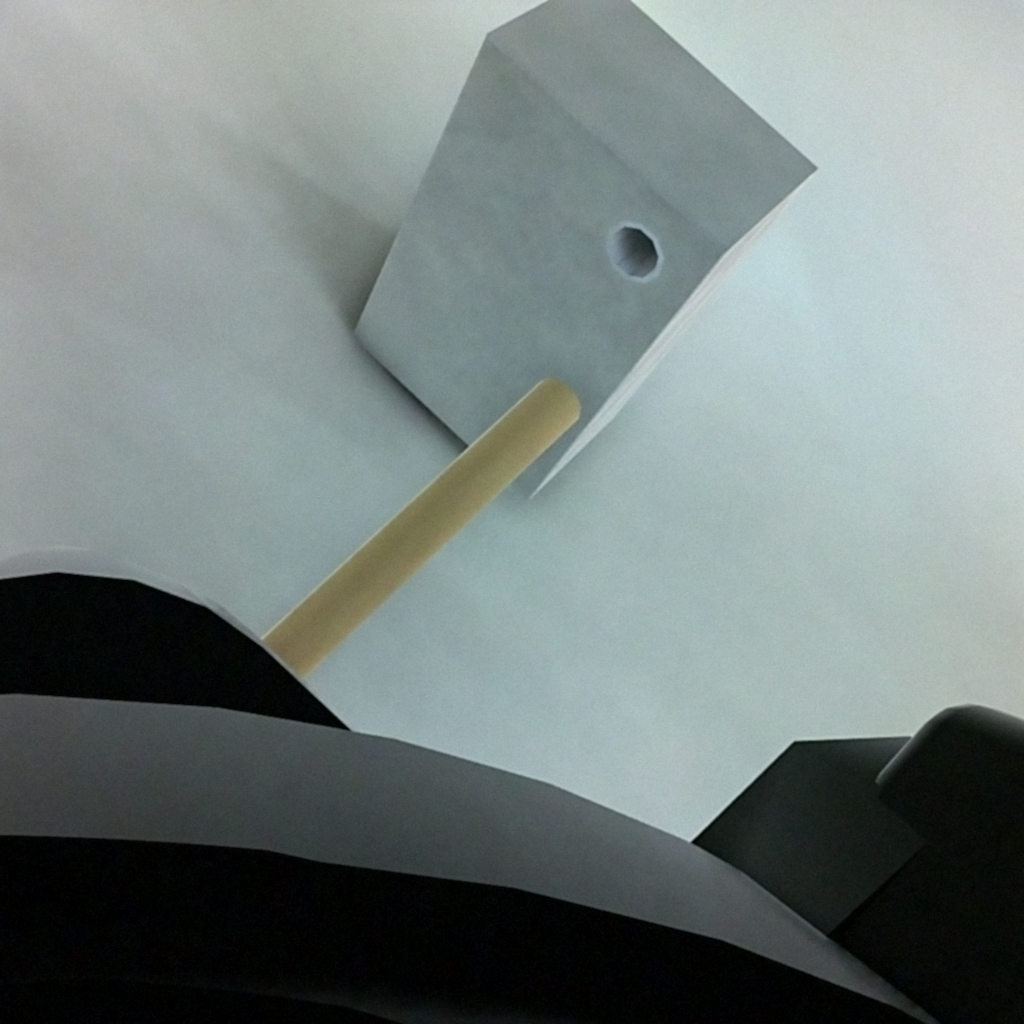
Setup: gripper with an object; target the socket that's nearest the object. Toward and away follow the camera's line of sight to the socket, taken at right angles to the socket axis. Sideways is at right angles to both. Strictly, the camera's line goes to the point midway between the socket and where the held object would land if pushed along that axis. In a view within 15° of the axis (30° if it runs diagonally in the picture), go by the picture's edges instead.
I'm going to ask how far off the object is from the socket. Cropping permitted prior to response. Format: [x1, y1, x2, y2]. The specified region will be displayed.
[330, 130, 800, 600]
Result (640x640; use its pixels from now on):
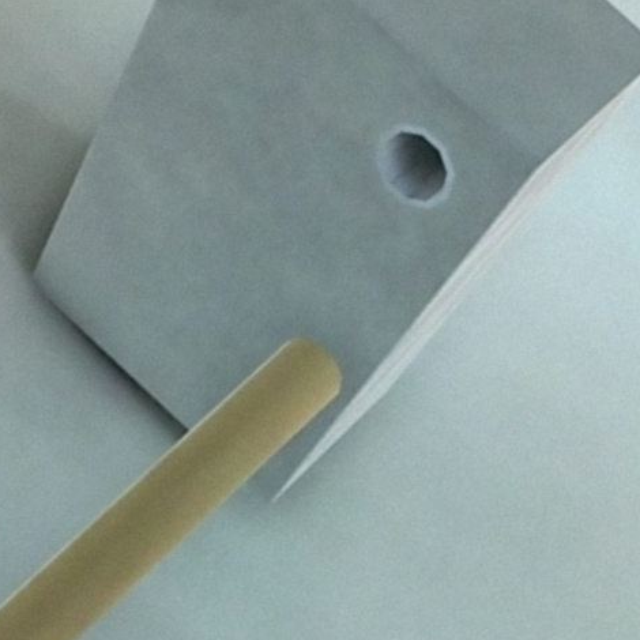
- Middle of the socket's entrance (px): (414, 166)
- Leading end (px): (312, 367)
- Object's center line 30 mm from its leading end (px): (104, 561)
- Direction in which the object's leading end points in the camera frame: [0.60, -0.59, 0.55]
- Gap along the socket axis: 28.7 mm
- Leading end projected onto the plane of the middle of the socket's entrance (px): (465, 228)

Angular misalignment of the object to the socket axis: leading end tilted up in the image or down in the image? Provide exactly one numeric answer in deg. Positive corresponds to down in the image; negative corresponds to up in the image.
-1

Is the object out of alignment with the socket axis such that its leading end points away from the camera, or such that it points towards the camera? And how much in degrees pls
Towards, 3°

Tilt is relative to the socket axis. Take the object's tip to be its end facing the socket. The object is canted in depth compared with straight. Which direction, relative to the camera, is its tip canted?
Toward the camera
